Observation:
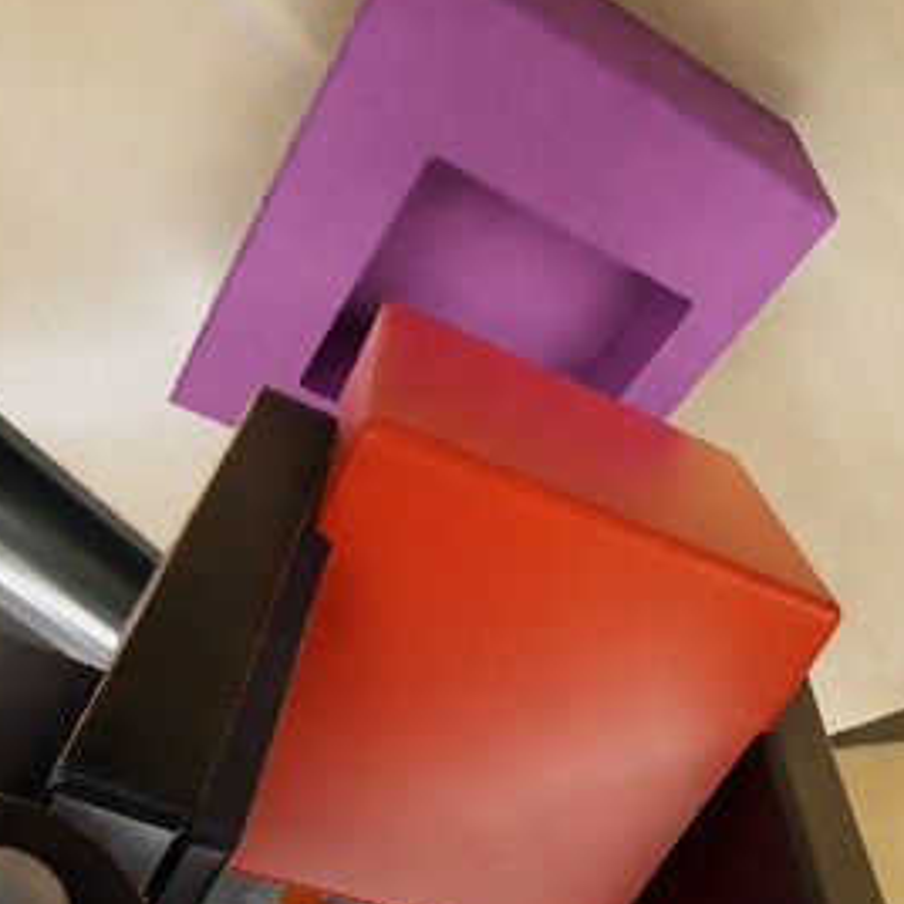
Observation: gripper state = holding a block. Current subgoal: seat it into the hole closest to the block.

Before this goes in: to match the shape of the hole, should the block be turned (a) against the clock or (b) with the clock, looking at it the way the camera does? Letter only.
b
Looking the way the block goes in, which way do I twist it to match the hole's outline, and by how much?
Clockwise, 4°
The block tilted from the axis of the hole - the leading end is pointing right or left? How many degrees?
left, 4°
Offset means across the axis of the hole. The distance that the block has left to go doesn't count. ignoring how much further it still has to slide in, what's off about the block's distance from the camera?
it's too close
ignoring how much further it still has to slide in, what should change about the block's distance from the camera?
make it farther
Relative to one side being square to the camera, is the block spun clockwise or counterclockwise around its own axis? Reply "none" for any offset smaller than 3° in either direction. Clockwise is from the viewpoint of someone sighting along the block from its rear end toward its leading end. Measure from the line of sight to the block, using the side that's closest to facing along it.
clockwise
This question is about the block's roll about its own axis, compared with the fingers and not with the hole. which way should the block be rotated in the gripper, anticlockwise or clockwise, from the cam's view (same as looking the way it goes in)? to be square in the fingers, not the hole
clockwise
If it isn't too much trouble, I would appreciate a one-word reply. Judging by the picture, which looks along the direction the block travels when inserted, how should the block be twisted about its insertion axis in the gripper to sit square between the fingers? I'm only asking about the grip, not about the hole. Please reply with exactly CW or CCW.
CW
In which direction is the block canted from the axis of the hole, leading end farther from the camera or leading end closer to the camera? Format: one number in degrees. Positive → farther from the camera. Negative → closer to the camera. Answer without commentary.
16
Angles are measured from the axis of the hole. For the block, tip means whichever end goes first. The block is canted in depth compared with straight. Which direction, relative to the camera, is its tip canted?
Away from the camera
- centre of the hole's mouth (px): (493, 344)
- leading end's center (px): (488, 541)
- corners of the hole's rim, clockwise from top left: (431, 151), (696, 303), (542, 494), (296, 384)
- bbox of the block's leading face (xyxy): [232, 291, 740, 740]
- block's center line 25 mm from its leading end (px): (507, 719)
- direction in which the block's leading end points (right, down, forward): [-0.17, -0.40, 0.90]
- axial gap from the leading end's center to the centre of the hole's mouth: 36.4 mm
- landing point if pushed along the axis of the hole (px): (497, 319)
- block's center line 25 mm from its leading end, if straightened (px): (478, 795)
